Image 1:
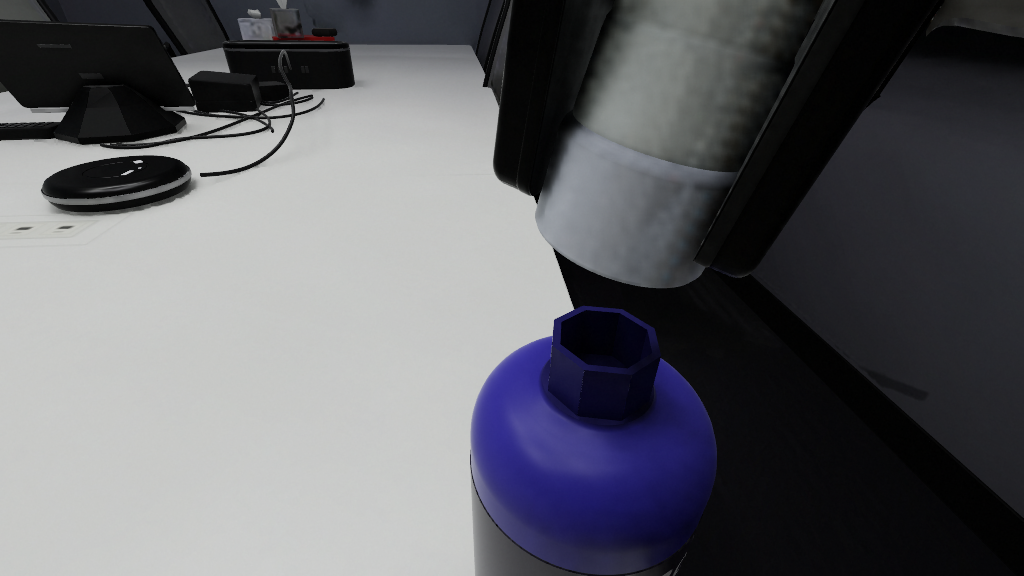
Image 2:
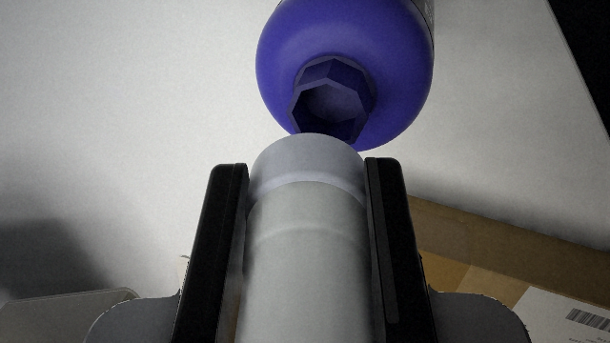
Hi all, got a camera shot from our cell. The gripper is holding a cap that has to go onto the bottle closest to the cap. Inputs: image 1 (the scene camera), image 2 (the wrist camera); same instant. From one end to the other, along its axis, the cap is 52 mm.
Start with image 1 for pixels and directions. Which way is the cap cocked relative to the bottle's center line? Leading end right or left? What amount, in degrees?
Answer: 11° left

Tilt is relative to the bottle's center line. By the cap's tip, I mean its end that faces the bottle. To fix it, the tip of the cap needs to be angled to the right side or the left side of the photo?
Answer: It needs to be angled to the right side.

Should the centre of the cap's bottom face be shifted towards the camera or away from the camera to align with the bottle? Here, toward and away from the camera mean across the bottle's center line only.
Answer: Away

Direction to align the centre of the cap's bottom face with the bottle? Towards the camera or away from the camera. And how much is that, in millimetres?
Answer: 3.9 mm away
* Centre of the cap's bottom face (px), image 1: [617, 238]
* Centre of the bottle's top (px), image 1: [604, 337]
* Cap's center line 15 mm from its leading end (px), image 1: [658, 136]
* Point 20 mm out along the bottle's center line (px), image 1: [622, 235]
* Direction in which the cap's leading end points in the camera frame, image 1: [-0.21, 0.80, 0.56]
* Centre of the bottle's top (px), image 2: [326, 116]
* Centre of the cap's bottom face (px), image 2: [309, 183]
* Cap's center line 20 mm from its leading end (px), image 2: [307, 249]
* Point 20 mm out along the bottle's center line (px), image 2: [309, 164]
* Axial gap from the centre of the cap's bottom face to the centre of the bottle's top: 21.3 mm
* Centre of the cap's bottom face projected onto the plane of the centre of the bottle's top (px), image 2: [327, 130]
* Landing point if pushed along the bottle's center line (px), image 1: [598, 350]

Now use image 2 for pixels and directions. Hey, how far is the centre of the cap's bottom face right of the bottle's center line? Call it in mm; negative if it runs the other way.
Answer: 1.4
